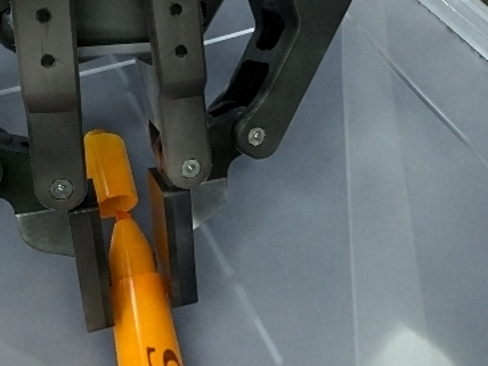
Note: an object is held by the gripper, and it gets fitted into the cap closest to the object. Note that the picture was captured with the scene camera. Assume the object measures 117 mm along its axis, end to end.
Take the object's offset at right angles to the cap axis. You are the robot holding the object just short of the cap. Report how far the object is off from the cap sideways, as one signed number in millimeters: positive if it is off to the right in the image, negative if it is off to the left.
+1.3 mm
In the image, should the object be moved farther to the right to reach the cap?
No
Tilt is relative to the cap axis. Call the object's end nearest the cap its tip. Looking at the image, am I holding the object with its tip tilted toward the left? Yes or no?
No
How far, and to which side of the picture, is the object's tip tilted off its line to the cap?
5° to the right
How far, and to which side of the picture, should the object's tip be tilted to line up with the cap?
5° to the left
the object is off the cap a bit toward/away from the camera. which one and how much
away, 3.0 mm
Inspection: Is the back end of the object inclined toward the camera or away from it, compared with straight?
The back end is inclined 2° toward the camera.
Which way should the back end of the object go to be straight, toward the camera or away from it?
Away from the camera, by 2°.
